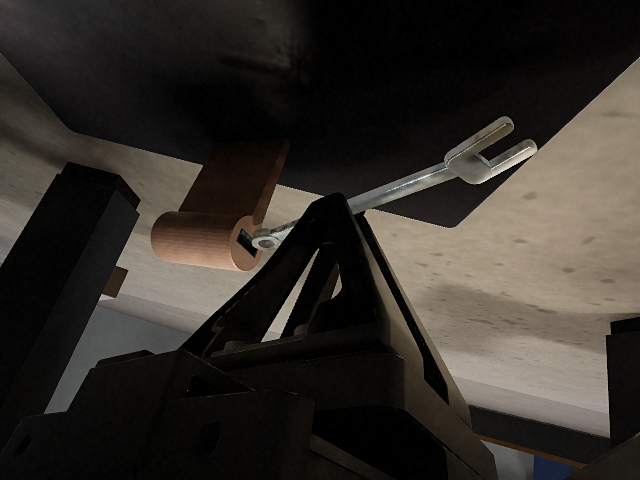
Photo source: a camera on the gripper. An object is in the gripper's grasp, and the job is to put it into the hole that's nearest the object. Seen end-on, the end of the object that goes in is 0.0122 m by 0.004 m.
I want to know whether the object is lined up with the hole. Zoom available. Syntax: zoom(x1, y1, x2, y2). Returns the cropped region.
zoom(200, 200, 300, 300)
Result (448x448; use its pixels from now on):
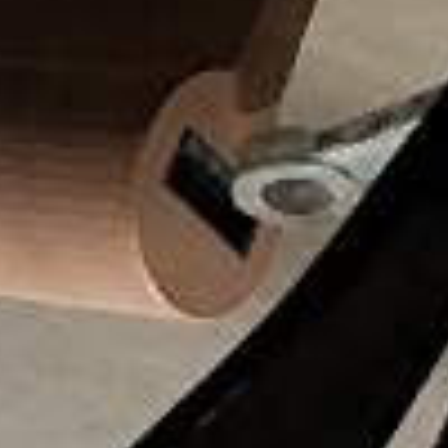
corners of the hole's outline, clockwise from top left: (191, 133), (260, 203), (241, 252), (169, 184)
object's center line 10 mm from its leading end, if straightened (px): (337, 204)

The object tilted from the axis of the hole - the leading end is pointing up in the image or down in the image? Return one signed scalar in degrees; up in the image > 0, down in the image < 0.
-20

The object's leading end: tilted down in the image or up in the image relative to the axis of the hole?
down
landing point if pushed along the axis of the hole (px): (216, 194)
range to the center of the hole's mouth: 16.3 cm

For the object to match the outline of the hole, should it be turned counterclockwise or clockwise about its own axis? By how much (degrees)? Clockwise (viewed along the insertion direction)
clockwise, 4 degrees
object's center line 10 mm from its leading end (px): (329, 167)
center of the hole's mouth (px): (216, 194)
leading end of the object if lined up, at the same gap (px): (250, 197)

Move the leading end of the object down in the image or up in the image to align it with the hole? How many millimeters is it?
0.0 mm
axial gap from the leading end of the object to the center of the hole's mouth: 4.0 mm
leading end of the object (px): (250, 197)

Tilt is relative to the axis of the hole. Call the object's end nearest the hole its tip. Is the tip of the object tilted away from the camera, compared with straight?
Yes
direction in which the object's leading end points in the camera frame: [-0.83, 0.29, 0.48]
